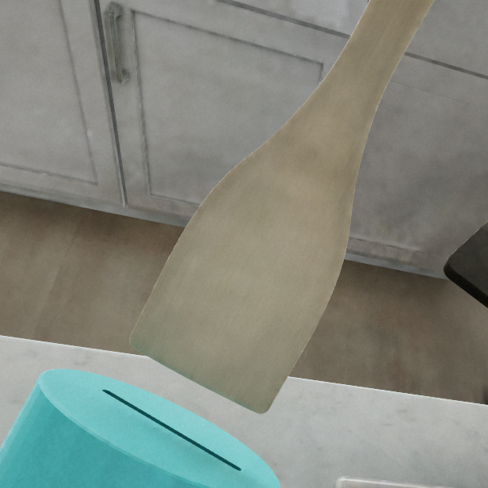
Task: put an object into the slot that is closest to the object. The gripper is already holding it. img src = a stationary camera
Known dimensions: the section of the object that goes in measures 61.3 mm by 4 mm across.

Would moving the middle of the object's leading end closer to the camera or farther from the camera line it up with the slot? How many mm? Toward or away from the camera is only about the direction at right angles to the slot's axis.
closer, 5 mm
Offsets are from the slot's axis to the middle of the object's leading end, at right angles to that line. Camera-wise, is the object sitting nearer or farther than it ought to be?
farther
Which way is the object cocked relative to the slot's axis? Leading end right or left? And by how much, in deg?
right, 1°
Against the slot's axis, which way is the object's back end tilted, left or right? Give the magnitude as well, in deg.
left, 1°
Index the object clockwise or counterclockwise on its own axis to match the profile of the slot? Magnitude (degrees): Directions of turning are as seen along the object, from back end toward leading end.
clockwise, 10°
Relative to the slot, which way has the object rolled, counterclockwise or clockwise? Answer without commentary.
counterclockwise
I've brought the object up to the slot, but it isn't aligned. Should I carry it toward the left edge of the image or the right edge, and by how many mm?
The right edge, 1 mm
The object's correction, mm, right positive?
1 mm
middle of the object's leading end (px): (195, 382)
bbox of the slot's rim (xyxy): [100, 389, 242, 471]
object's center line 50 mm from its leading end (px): (256, 270)
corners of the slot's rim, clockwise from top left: (100, 389), (106, 389), (242, 469), (239, 471)
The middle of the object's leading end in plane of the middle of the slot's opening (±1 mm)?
no
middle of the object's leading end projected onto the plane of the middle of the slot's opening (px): (171, 426)
